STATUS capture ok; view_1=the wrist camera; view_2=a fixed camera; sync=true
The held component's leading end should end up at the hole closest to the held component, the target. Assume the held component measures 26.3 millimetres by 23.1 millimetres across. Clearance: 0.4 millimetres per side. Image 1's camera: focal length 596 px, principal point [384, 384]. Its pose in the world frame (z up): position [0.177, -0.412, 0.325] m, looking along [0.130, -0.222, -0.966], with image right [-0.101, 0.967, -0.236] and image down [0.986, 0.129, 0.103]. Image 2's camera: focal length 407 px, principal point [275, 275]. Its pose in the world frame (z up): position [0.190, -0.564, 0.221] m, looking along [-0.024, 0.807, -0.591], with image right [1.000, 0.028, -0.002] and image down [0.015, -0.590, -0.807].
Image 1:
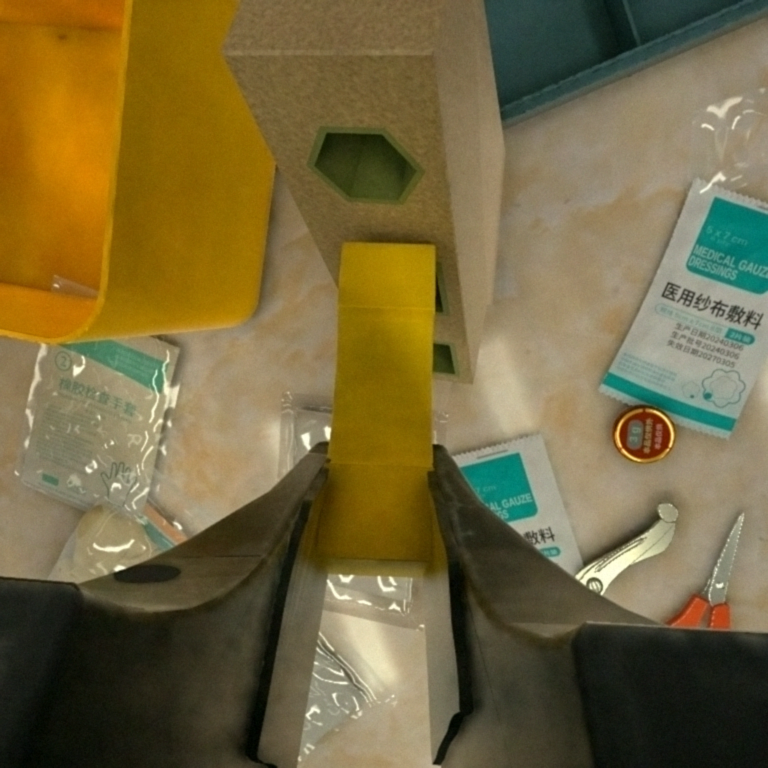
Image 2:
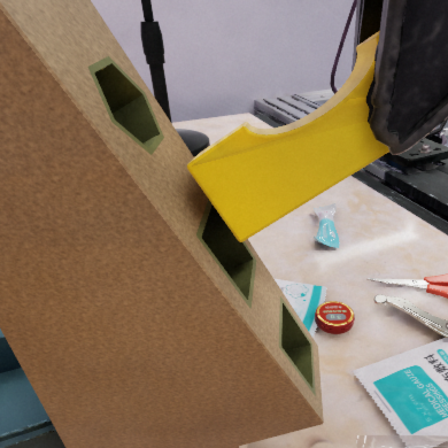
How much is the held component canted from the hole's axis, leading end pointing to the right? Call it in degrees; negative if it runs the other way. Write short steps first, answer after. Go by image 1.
Leading end at [388, 272]
50 mm back along its center line: [380, 451]
If it were straight, that would be at [345, 451]
The difference has a component of 34.1 px to the right
At about 4.23 px/mm, that's 34.1 / 4.23 = 8.1 mm
Its back end leans asin(8.1 / 50) = 9° that way, so its leading end points to the left
Final answer: -9

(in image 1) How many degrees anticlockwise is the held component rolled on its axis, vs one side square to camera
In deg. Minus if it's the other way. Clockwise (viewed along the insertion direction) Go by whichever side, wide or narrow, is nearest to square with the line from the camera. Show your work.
Across its leading end, its midline runs from [345, 271] to [431, 274]
Square to the camera, that would run from [345, 270] to [431, 274]
So it's rolled about 1° anticlockwise
Final answer: 1

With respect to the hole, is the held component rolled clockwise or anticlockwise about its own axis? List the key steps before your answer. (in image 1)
Across its leading end, its midline runs from [345, 271] to [431, 274]
Matched to the hole, that would run from [346, 275] to [431, 269]
So it's rolled about 10° clockwise
Final answer: clockwise

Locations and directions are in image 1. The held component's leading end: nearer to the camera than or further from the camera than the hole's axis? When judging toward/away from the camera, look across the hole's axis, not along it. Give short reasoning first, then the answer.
Image 1: leading end at [388, 272], hole at [400, 287]
Image 2: leading end at [217, 197], hole at [230, 249]
Let g be the gap along the axis, d the offset away from image 1's camera, and s the offset to the right in image 1
s ≈ -4.2 mm
In image 1 it looks -3.0 mm out along the axis: 0.88 g + 0.48 d + 0.01 s = -3.0
In image 2 it looks -16.1 mm across the axis (down is positive): 0.98 d - 0.19 s = -16.1
Solving: g = 6.0 mm, d = -17.2 mm
Final answer: nearer

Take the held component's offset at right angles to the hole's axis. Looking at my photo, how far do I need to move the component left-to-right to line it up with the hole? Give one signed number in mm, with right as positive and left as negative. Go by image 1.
+4.2 mm

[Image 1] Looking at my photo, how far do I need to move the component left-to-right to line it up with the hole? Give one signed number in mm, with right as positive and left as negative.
+4.2 mm

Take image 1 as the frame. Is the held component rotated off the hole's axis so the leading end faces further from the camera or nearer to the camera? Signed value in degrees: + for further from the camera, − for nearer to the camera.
6

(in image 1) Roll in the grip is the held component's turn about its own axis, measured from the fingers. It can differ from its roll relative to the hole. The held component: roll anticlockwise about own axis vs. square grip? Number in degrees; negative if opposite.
0
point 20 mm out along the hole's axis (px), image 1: [386, 347]
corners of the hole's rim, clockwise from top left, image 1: [352, 258], [434, 265], [443, 312], [371, 305]
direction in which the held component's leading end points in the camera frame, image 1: [0.04, -0.91, 0.42]
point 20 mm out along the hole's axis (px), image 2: [284, 225]
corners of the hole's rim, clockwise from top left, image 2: [213, 199], [253, 258], [248, 300], [201, 237]
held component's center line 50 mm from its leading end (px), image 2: [362, 103]
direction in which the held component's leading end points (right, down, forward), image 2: [-0.85, 0.50, 0.18]
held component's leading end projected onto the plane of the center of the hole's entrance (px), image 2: [201, 205]
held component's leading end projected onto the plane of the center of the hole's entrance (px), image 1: [393, 253]

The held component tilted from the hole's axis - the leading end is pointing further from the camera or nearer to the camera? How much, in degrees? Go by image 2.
nearer, 8°

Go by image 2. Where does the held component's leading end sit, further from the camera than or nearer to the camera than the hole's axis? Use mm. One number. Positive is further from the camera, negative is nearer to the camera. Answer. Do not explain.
-6.4

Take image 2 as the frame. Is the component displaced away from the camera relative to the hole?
No
